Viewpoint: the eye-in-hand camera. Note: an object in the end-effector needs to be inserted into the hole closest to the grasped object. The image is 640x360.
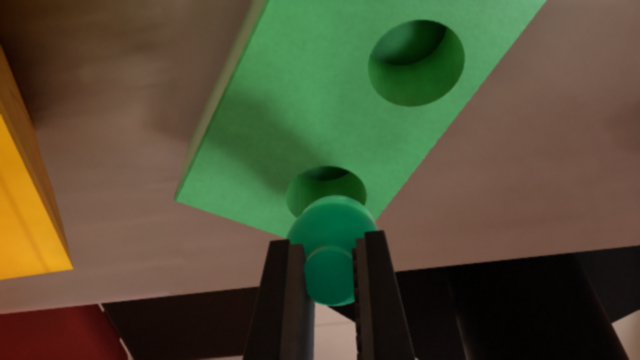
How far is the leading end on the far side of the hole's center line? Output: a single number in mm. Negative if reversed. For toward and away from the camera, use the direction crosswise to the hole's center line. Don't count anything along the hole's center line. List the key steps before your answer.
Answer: Leading end at (336, 234), hole at (326, 197)
Gap along the axis ≈ 22.5 mm
Pushed straight in, it lands at (333, 185)
Its miss has a component of 12.3 px nearer to the camera
Scale that way ≈ 2.34 px/mm
Offset = 12.3 / 2.34 = 5.3 mm
Answer: -5.3
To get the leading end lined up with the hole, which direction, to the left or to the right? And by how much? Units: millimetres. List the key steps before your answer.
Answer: Leading end at (336, 234), hole at (326, 197)
Gap along the axis ≈ 22.5 mm
Pushed straight in, it lands at (333, 185)
Its miss has a component of 7.9 px to the right
Scale that way ≈ 3.09 px/mm
Offset = 7.9 / 3.09 = 2.6 mm
Answer: 2.6 mm left
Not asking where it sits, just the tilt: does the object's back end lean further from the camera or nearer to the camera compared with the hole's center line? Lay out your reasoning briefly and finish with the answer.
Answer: If it were straight, the object would be seen about 45° from end-on
It's seen about 14° from end-on
Its back end leans 45 - 14 = 31° nearer to the camera, so its leading end points further from the camera
Answer: Nearer
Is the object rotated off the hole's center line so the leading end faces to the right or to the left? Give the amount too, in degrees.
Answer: 3° right
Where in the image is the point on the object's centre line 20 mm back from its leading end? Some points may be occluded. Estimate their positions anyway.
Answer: (333, 253)
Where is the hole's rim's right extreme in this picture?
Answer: (366, 195)
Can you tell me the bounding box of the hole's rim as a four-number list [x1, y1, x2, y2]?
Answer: [285, 166, 366, 226]
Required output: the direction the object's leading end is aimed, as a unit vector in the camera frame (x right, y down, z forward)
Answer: [0.06, -0.14, 0.99]
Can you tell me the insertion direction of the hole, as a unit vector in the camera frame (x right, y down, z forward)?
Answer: [-0.02, -0.64, 0.77]
